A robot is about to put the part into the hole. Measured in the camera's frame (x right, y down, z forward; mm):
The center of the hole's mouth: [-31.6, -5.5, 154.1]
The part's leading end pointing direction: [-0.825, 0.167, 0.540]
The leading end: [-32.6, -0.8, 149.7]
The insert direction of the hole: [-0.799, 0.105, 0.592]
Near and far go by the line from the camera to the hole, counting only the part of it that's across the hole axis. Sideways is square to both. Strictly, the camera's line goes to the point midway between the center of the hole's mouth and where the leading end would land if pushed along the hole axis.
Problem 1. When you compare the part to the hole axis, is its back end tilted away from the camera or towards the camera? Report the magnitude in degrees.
3.8° away

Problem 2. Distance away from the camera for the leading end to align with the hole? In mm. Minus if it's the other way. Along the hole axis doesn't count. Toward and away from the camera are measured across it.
+5

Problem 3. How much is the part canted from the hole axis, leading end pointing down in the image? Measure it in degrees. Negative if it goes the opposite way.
+3.1

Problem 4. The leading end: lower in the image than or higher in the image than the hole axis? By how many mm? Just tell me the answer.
4 mm lower
